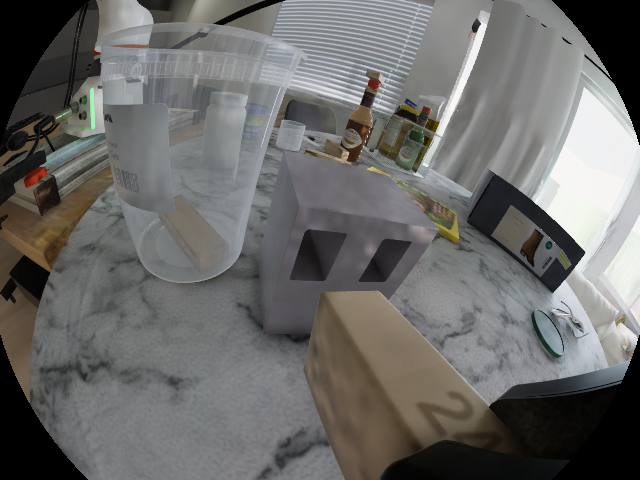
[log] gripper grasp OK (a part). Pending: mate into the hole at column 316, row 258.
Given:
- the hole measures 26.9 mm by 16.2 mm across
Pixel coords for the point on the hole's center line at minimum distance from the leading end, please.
(345, 351)
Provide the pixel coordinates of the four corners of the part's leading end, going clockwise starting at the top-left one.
(319, 289), (379, 289), (351, 363), (301, 369)
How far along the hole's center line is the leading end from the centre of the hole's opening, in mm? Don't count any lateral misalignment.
39 mm
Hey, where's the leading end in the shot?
(338, 333)
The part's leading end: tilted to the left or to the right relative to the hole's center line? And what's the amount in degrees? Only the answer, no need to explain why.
8 degrees left
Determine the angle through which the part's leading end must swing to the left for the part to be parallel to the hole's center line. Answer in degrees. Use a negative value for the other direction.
-8
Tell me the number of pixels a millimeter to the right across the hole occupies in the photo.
2.6
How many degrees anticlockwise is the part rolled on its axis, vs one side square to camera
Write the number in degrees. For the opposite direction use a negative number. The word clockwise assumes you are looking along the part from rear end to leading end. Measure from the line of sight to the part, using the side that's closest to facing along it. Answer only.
-33
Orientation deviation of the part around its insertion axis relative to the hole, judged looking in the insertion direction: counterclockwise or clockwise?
counterclockwise
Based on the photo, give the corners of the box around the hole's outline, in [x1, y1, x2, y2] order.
[289, 228, 347, 281]
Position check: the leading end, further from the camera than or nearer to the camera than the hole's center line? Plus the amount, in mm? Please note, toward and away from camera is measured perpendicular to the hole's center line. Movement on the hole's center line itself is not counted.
14 mm nearer
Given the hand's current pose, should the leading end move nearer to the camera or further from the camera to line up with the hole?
further
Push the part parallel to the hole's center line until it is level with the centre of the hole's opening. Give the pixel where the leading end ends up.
(307, 231)
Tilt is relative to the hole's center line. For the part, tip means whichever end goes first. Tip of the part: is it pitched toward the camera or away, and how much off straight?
Away, 19°
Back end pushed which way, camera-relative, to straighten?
Away from the camera.
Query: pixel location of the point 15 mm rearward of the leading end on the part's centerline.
(364, 382)
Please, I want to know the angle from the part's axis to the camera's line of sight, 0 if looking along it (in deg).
48
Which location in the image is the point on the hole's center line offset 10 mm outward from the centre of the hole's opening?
(322, 277)
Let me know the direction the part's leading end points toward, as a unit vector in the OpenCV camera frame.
[-0.28, -0.33, 0.90]
